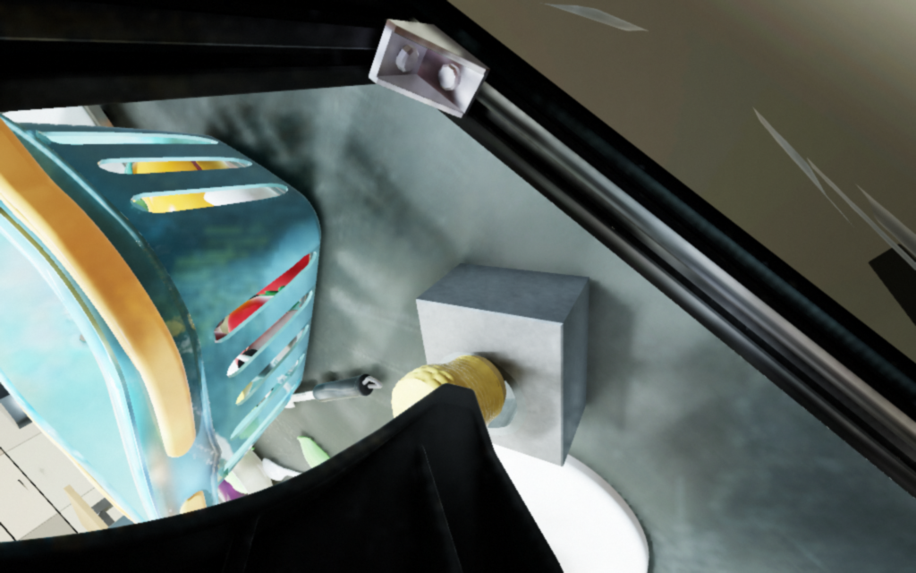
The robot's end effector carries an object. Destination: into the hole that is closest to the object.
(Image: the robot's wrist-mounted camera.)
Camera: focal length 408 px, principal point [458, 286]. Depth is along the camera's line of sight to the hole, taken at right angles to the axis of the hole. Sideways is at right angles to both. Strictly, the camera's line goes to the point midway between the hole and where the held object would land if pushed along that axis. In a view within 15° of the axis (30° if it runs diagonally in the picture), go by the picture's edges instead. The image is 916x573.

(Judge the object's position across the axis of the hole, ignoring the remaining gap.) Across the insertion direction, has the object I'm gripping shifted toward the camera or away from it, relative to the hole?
It has shifted toward the camera.
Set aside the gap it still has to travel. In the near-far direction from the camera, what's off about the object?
It's too near the camera.
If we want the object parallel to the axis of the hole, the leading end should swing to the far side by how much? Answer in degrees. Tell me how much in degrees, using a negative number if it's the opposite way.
-1
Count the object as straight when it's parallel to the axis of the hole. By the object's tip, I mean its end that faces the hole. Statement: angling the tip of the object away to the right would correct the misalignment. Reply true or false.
false
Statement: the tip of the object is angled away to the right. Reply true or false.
true
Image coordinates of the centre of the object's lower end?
[482, 381]
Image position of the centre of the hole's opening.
[478, 395]
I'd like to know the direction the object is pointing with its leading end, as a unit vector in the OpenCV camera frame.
[0.64, -0.28, 0.71]
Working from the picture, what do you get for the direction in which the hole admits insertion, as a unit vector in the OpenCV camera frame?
[0.48, -0.43, 0.77]
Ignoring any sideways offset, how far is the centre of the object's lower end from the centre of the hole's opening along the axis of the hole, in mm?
4.0 mm
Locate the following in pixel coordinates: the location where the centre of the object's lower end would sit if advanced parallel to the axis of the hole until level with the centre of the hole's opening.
[486, 376]
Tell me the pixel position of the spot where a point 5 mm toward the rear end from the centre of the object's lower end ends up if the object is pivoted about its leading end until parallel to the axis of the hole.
[477, 389]
